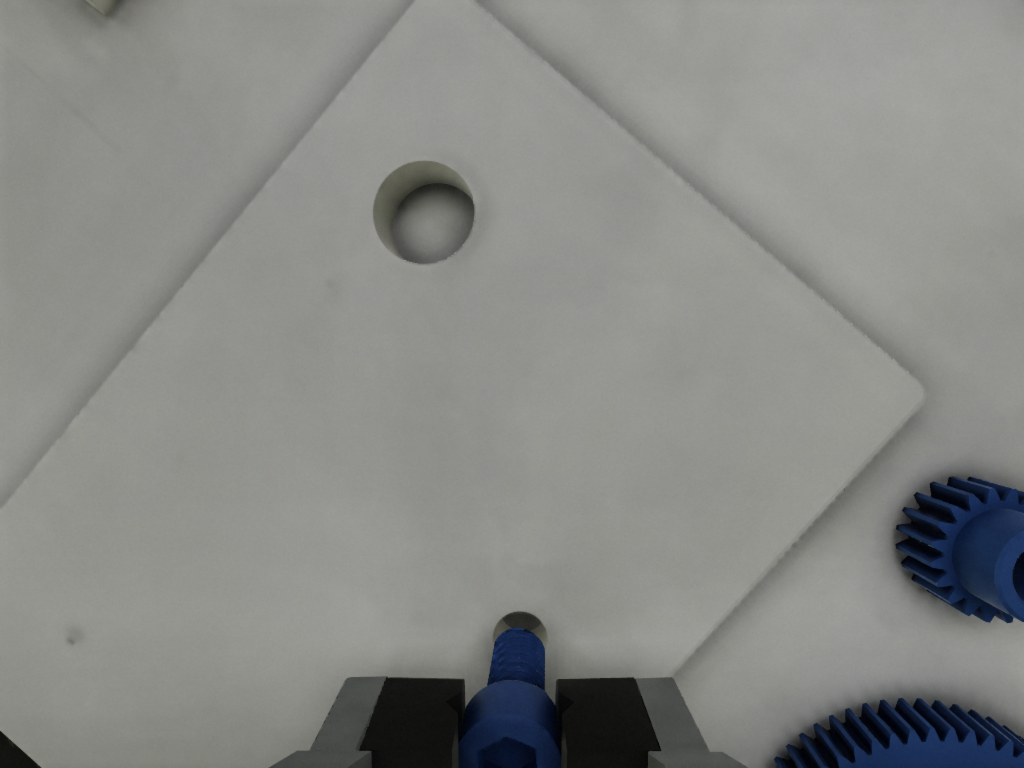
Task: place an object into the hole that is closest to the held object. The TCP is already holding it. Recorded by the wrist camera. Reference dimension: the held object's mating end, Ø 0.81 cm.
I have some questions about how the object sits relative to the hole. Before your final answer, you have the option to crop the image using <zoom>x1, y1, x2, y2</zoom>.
<zoom>410, 528, 650, 768</zoom>
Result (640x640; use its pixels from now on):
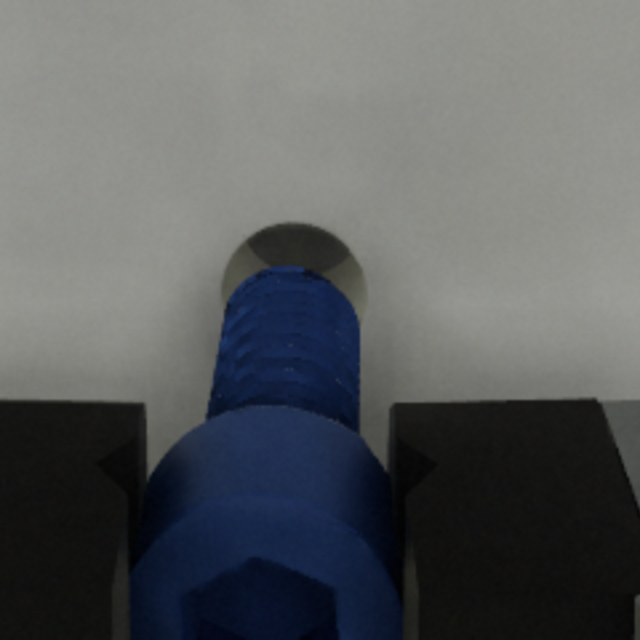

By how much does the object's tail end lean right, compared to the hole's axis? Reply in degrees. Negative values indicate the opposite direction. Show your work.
Leading end at [291, 329]
20 mm back along its center line: [272, 529]
If it were straight, that would be at [273, 519]
The difference has a component of 0.5 px left
At about 21.1 px/mm, that's 0.5 / 21.1 = 0.0 mm
Its tail end leans asin(0.0 / 20) = 0° that way
Answer: 0

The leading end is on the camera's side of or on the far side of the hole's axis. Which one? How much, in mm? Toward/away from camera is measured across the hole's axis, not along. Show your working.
Leading end at [291, 329], hole at [294, 295]
Gap along the axis ≈ 6.8 mm
Pushed straight in, it lands at [296, 281]
Its miss has a component of 14.3 px towards the camera
Scale that way ≈ 15.61 px/mm
Offset = 14.3 / 15.61 = 0.9 mm
Answer: 0.9 mm to the camera's side

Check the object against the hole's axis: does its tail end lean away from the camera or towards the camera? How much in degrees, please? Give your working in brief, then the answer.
Leading end at [291, 329]
20 mm back along its center line: [272, 529]
If it were straight, that would be at [273, 519]
The difference has a component of 9.8 px away from the camera
At about 20.59 px/mm, that's 9.8 / 20.59 = 0.5 mm
Its tail end leans asin(0.5 / 20) = 1° that way, so its leading end points towards the camera
Answer: 1° away

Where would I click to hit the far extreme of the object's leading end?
[285, 397]

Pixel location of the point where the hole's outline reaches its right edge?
[365, 303]

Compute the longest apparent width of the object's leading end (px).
140

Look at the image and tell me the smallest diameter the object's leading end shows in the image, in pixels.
132

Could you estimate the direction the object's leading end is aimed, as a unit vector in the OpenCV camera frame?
[0.06, -0.06, 1.00]
